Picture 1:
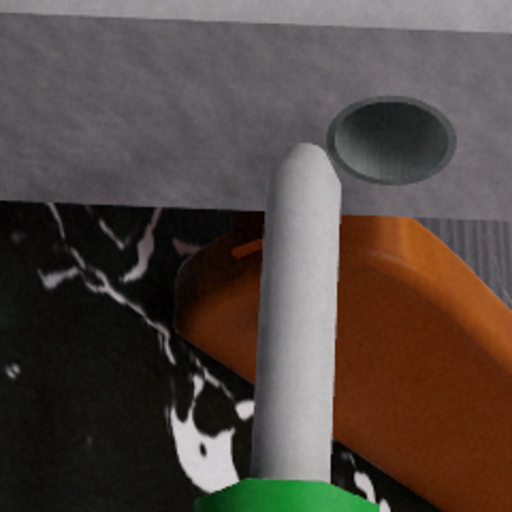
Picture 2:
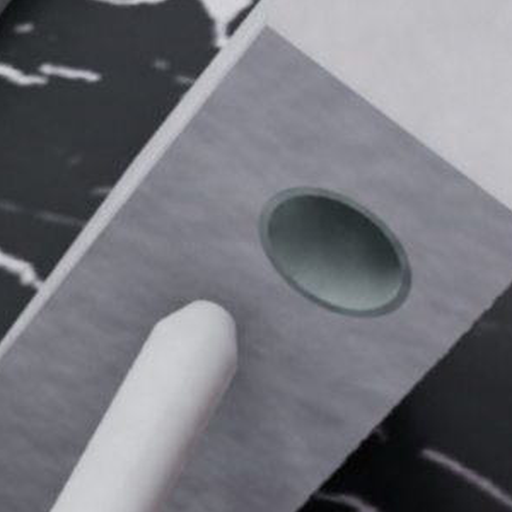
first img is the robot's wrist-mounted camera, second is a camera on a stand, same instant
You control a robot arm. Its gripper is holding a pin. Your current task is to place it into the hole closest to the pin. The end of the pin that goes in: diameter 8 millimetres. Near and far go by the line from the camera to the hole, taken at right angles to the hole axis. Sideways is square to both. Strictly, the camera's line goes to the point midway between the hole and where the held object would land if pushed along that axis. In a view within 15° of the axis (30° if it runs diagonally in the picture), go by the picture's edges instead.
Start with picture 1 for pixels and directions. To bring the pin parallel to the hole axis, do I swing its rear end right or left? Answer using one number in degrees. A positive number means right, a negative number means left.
-1
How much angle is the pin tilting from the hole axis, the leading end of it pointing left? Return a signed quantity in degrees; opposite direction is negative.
+1
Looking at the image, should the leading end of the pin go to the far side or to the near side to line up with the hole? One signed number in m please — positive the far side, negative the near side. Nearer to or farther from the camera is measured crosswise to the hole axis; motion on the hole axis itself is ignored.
+0.0047
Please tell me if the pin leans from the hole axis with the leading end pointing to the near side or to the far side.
near side
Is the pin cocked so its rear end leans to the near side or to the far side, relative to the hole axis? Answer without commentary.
far side
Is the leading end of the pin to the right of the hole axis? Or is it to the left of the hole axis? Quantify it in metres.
left, 0.0095 m
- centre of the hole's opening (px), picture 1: [391, 142]
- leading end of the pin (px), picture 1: [305, 154]
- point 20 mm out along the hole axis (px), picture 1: [386, 288]
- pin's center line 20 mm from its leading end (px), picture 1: [297, 316]
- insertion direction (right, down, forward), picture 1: [0.04, -0.92, 0.40]
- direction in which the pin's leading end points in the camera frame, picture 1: [0.03, -0.95, 0.33]
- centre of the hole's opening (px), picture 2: [334, 252]
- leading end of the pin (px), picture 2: [212, 318]
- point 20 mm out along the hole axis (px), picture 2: [231, 404]
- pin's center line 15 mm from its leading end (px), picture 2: [145, 438]
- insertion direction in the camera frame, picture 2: [0.45, -0.64, 0.62]
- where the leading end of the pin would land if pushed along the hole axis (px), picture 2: [245, 270]
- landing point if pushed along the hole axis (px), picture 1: [308, 108]
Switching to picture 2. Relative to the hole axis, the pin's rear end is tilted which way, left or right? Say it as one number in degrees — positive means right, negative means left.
+5
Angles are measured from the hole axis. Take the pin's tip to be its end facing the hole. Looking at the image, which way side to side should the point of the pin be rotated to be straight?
Right
